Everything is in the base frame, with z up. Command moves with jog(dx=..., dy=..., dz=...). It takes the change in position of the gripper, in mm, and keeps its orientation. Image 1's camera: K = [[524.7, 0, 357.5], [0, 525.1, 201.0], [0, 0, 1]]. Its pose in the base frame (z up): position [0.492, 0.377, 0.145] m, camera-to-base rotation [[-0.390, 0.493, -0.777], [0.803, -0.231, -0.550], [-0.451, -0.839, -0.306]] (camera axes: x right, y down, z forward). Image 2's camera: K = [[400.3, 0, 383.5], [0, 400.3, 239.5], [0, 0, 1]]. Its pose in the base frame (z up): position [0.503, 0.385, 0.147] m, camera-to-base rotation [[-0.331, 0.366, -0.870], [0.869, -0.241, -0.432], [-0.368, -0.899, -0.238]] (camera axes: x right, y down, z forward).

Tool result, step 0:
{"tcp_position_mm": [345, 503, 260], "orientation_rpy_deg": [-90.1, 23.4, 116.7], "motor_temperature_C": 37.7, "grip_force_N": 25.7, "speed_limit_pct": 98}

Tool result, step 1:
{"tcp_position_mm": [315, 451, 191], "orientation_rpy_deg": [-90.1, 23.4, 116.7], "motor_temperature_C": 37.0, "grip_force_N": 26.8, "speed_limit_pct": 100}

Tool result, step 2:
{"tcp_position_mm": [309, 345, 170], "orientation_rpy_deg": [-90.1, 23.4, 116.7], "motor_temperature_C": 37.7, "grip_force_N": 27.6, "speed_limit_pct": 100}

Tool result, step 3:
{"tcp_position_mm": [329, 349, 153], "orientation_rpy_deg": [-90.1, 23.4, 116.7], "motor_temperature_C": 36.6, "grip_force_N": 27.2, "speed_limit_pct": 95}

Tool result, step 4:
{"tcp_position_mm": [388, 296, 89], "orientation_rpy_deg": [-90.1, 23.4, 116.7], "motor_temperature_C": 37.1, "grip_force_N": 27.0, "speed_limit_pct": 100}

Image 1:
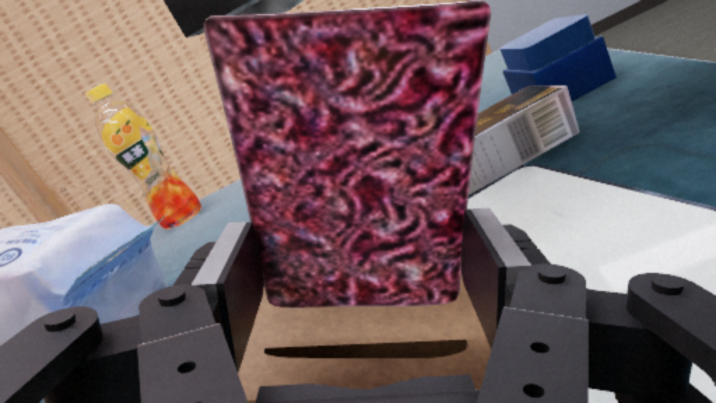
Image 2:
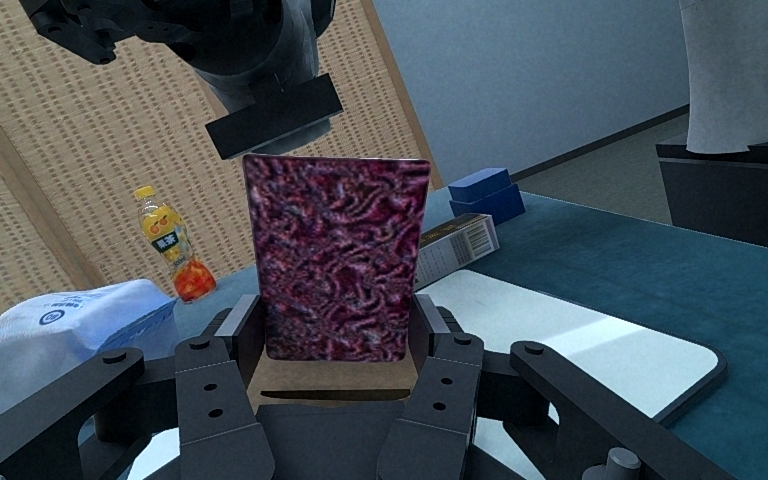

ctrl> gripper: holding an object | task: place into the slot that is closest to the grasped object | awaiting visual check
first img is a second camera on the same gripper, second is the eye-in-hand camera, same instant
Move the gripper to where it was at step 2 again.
jog(dx=-79, dy=49, dz=81)

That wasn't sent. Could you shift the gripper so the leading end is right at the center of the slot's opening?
jog(dx=8, dy=-1, dz=-11)
